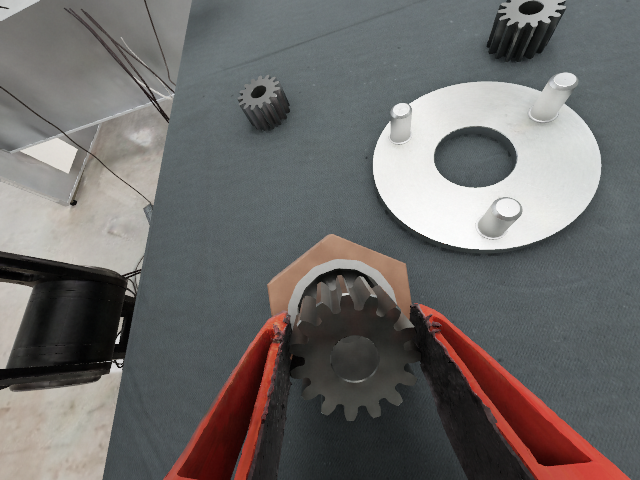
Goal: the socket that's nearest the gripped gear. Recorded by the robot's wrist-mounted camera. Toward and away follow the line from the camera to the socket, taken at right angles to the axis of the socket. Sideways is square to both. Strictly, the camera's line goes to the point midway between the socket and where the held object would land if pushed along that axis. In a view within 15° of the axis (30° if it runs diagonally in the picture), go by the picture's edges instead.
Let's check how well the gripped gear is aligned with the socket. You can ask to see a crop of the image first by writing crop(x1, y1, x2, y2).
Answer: crop(280, 230, 450, 400)
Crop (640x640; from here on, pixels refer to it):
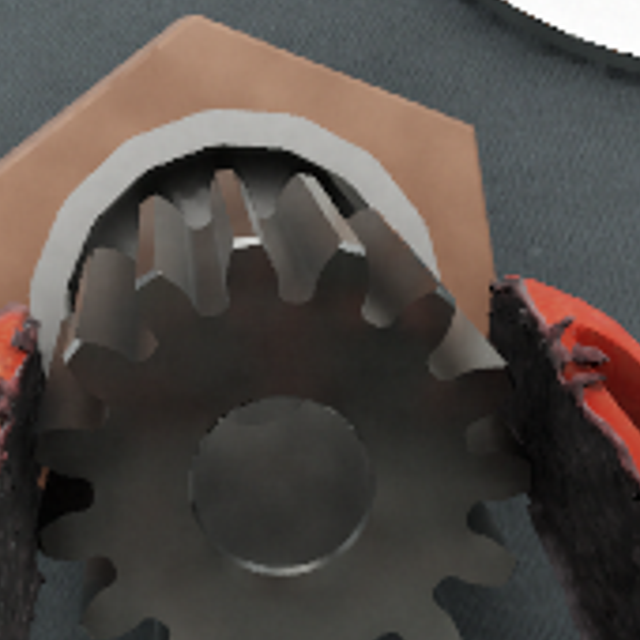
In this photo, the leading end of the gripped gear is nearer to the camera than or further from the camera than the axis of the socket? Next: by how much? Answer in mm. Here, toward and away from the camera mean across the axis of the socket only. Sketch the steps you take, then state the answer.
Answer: Leading end at [251, 357], socket at [239, 318]
Gap along the axis ≈ 13.0 mm
Pushed straight in, it lands at [235, 323]
Its miss has a component of 2.5 px further from the camera
Scale that way ≈ 8.08 px/mm
Offset = 2.5 / 8.08 = 0.3 mm
=> Further, 0.3 mm
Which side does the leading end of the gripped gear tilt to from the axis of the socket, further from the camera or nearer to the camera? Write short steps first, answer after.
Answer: If it were straight, the gripped gear would be seen about 20° from end-on
It's seen about 24° from end-on
Its tail end leans 24 - 20 = 4° further from the camera, so its leading end points nearer to the camera
=> Nearer
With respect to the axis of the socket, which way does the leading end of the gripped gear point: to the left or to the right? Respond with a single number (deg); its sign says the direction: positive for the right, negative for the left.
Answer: +6
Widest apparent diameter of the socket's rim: 350 px
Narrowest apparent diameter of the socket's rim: 341 px
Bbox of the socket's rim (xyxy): [66, 144, 411, 491]
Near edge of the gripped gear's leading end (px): [164, 188]
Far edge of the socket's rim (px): [318, 473]
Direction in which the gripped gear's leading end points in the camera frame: [0.01, -0.09, 1.00]
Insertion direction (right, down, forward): [-0.06, 0.01, 1.00]
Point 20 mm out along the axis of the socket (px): [268, 374]
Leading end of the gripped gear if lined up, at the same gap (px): [256, 352]
